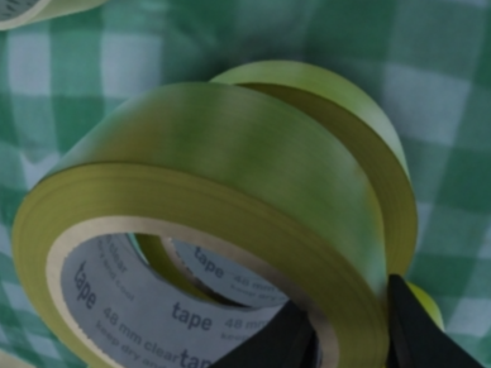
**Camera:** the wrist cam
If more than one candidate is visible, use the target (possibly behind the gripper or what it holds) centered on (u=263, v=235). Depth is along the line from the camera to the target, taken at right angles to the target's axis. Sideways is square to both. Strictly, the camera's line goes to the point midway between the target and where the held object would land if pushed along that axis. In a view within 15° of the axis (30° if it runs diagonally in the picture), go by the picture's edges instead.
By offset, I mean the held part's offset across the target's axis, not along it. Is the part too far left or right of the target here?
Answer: left

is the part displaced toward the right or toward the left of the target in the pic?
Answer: toward the left

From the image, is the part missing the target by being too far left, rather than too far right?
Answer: Yes

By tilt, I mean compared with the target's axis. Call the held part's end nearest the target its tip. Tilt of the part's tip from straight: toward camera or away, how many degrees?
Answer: Toward, 6°

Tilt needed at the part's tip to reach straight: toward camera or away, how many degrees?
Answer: Away, 6°

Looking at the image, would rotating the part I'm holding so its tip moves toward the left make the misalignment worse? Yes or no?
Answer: Yes

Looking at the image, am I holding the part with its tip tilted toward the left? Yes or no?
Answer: Yes

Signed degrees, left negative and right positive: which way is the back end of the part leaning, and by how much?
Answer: +2°
